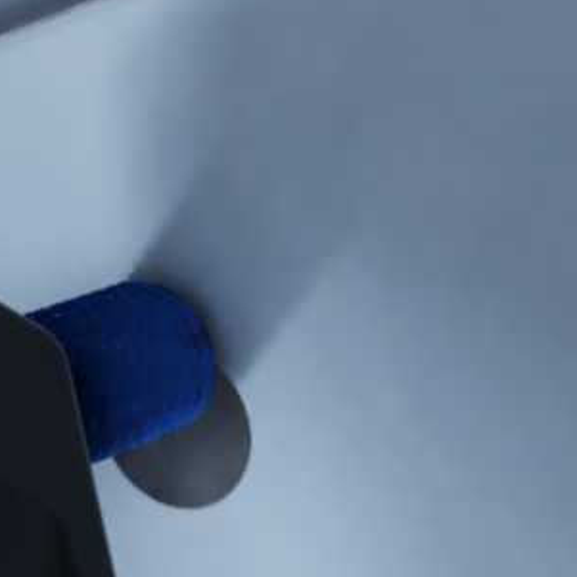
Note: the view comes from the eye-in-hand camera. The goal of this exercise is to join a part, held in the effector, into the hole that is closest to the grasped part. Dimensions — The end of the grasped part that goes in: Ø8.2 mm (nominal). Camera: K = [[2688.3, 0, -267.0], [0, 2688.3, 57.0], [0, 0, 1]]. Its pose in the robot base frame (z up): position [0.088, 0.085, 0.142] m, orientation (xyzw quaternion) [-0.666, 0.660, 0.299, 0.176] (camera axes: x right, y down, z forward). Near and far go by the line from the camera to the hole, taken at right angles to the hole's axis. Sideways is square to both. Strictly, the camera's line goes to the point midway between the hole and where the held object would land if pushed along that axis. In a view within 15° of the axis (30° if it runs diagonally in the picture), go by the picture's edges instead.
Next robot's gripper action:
Swing the part's tail end 3 deg toward the bottom of the picture, pivoting on its leading end. Move the part 3.9 mm toward the bottom of the picture and 2.1 mm away from the viewer. Then push it straight in.

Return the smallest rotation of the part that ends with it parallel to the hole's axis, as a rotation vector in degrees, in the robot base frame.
[1, -3, 0]

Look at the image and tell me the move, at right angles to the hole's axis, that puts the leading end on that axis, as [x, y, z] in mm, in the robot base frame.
[-4.4, -0.2, 0.0]

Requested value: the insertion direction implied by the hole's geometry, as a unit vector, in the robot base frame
[0.00, 0.00, -1.00]

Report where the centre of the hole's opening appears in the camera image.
x=173, y=426

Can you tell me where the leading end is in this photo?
x=150, y=355

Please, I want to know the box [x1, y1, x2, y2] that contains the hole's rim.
[101, 344, 247, 507]

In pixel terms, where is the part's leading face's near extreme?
x=209, y=325

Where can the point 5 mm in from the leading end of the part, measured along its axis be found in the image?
x=98, y=374

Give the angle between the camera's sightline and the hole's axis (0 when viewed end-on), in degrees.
35

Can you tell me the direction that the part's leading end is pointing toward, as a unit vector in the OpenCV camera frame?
[0.65, -0.11, 0.75]

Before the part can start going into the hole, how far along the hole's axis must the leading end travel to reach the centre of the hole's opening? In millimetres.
1.9 mm

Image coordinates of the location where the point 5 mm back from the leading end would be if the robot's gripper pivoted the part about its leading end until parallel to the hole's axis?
x=100, y=379

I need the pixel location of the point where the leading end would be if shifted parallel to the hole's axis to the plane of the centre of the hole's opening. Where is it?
x=168, y=347
